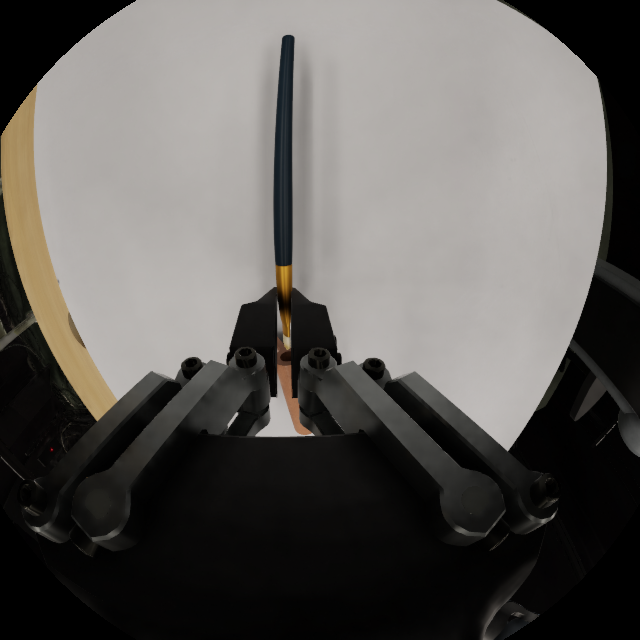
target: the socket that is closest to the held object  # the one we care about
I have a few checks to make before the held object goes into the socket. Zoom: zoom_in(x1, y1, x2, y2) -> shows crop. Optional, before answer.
zoom_in(250, 300, 350, 400)
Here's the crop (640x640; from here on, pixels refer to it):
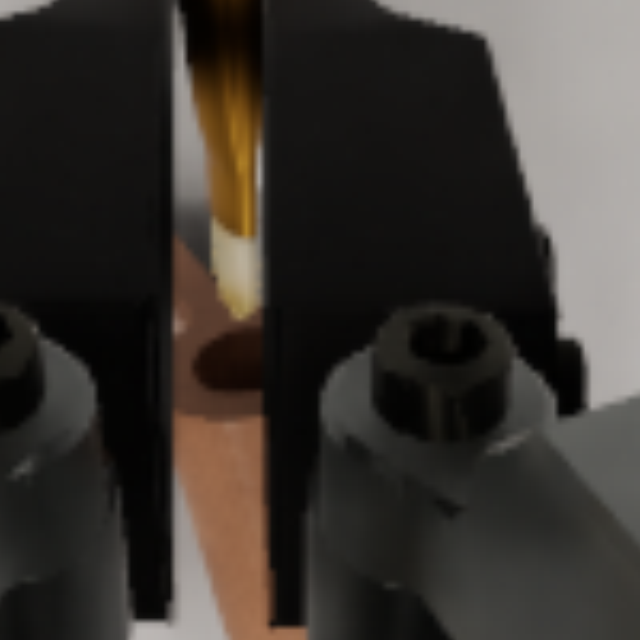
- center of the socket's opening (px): (244,359)
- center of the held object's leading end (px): (238,316)
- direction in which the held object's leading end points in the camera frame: [-0.02, 0.89, 0.46]
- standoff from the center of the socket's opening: 3 mm
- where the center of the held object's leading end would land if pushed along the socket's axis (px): (245,346)
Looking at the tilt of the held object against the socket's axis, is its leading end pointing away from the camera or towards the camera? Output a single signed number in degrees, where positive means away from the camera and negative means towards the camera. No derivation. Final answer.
0
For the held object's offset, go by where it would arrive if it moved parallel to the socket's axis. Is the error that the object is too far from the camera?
Yes
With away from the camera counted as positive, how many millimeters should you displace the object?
-2 mm
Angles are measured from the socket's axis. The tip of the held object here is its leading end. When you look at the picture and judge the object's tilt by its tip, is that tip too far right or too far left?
The tip is too far left.
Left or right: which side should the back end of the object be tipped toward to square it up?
Left
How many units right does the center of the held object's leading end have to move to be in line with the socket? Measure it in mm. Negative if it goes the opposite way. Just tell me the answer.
0
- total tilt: 8°
